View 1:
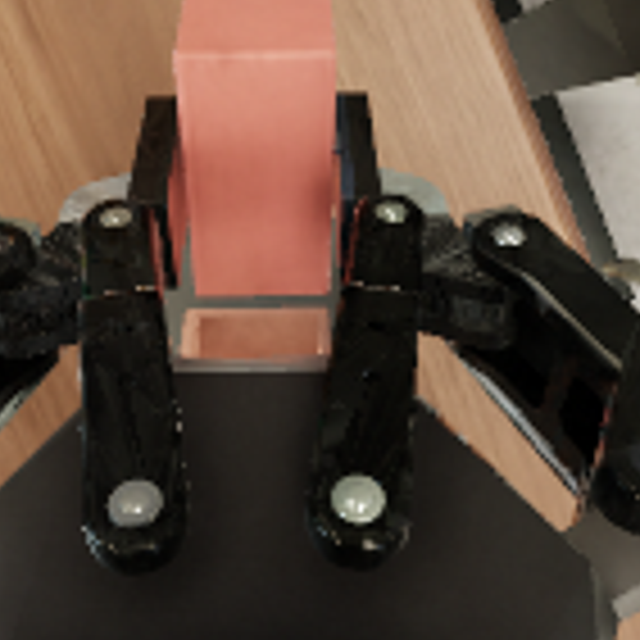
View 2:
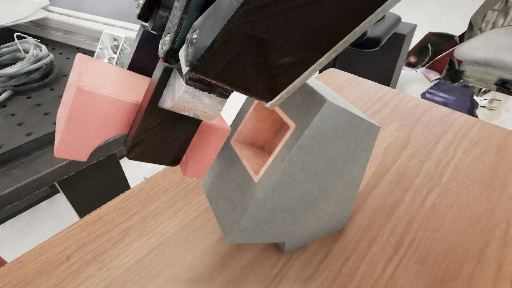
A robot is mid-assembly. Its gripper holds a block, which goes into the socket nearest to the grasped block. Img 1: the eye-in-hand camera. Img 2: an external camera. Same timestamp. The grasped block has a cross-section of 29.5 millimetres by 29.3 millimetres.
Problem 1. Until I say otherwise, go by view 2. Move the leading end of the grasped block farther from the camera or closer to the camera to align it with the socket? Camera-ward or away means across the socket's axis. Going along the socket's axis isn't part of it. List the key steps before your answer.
View 2: leading end at x=207, y=138, socket at x=258, y=134
View 1: leading end at x=262, y=253, socket at x=254, y=362
Let g be the gap along the axis, d the offset away from view 2's camera, and s the offset downward in view 2
s ≈ 8.6 mm
In view 2 it looks 23.8 mm out along the axis: 0.77 g + 0.64 d - 0.02 s = 23.8
In view 1 it looks 3.1 mm across the axis (right is positive): 0.92 d - 0.39 s = 3.1
Solving: g = 25.3 mm, d = 7.0 mm
=> Closer
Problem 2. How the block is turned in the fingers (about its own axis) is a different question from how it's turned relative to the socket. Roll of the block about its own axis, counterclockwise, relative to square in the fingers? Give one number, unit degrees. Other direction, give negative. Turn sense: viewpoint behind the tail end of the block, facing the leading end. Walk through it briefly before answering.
Across its leading end, its midline runs from x=194, y=161 to x=221, y=113
Square in the fingers, that would run from x=194, y=161 to x=221, y=113
So it's rolled about 0°
=> 0
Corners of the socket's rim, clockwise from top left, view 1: x=194, y=315, x=318, y=314, x=322, y=415, x=182, y=416
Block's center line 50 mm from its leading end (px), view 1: x=257, y=62
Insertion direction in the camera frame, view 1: [0.00, 0.79, 0.62]
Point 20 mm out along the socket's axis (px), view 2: x=228, y=125
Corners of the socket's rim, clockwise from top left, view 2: x=261, y=95, x=290, y=127, x=256, y=177, x=233, y=141
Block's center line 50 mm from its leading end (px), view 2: x=95, y=110
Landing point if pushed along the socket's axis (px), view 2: x=246, y=148
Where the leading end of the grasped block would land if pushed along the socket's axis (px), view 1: x=265, y=329
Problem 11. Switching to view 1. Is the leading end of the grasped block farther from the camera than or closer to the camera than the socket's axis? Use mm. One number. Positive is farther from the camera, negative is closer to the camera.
10.6
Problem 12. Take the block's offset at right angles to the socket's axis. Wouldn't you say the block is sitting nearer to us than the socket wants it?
No
